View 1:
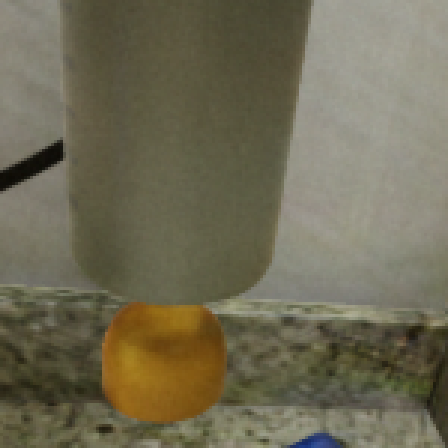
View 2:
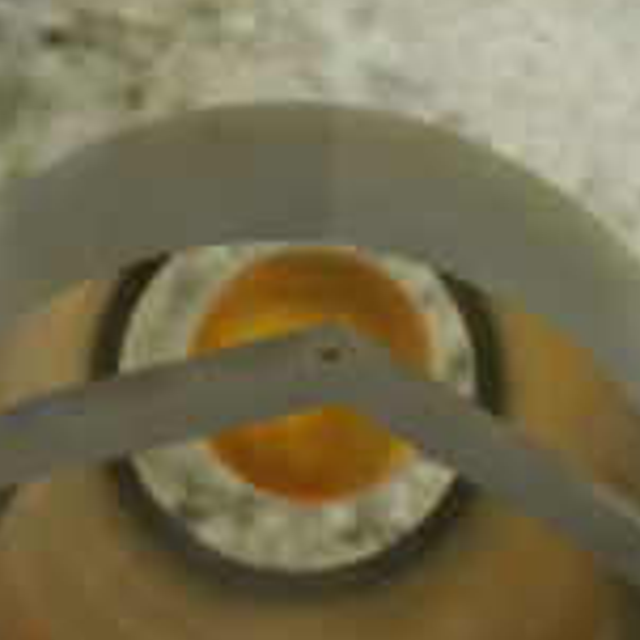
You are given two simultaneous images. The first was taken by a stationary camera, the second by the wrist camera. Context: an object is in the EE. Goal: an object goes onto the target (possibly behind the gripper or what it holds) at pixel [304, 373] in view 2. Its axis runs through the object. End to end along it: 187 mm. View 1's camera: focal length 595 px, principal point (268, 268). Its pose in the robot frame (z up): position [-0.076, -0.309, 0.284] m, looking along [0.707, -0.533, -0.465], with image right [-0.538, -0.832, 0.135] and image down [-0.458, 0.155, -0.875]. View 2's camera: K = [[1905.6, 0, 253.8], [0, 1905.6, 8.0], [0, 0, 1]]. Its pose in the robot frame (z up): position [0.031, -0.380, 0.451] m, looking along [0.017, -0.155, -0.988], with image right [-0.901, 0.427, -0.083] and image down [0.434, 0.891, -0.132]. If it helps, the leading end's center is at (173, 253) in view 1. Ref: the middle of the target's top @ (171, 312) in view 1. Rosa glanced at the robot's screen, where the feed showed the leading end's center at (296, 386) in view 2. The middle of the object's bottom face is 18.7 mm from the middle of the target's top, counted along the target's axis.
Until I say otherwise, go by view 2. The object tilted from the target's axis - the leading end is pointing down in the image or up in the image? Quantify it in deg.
Up, 1 degree
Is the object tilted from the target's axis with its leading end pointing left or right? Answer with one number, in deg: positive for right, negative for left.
-3
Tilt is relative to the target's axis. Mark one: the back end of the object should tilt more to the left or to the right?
left
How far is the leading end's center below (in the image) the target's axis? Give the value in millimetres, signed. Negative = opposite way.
+0.6
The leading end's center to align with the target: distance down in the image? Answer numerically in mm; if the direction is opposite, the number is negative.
-0.6
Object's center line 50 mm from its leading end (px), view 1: (184, 59)
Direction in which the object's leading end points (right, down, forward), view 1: [-0.13, 0.85, 0.51]
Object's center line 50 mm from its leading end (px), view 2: (294, 425)
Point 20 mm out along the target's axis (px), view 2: (295, 382)
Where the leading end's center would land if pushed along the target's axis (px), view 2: (305, 377)
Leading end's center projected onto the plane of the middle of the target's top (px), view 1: (169, 312)
